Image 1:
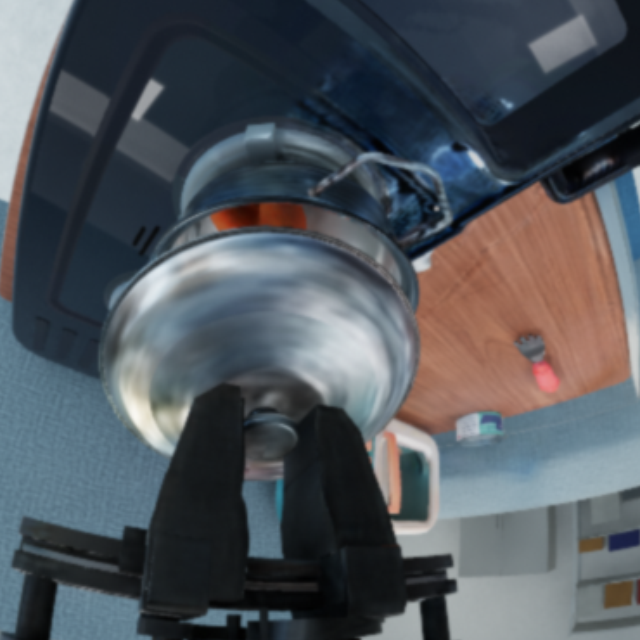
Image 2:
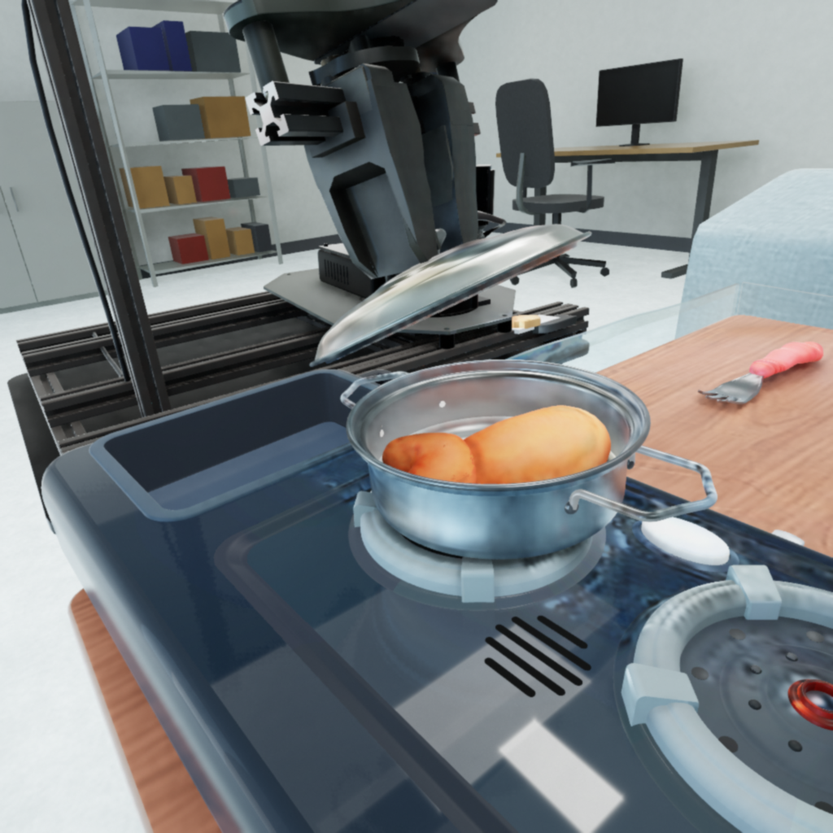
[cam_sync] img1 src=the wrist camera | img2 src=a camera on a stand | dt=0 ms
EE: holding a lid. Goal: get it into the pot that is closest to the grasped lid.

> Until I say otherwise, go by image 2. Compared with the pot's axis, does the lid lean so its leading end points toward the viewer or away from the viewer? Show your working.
If it were straight, the lid would be seen about 75° from end-on
It's seen about 90° from end-on
Its tail end leans 90 - 75 = 15° away from the viewer, so its leading end points toward the viewer
=> toward
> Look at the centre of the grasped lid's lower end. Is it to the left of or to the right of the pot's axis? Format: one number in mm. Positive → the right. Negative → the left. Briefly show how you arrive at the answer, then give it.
Leading end at (448, 307), pot at (493, 410)
Gap along the axis ≈ 36.6 mm
Pushed straight in, it lands at (452, 412)
Its miss has a component of 40.4 px to the left
Scale that way ≈ 2.93 px/mm
Offset = 40.4 / 2.93 = 13.8 mm
=> -13.8
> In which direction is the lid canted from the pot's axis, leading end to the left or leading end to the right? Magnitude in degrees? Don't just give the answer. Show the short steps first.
Leading end at (448, 307)
10 mm back along its center line: (435, 278)
If it were straight, that would be at (447, 276)
The difference has a component of 12.3 px to the left
At about 3.19 px/mm, that's 12.3 / 3.19 = 3.9 mm
Its tail end leans asin(3.9 / 10) = 23° that way, so its leading end points to the right
=> 23° right
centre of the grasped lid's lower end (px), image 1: (262, 381)
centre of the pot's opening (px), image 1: (280, 305)
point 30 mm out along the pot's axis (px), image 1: (272, 379)
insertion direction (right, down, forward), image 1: [0.12, -0.87, 0.47]
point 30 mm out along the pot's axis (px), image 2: (492, 325)
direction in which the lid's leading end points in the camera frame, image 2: [0.42, 0.90, 0.14]
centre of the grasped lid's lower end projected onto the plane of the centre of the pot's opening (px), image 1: (274, 281)
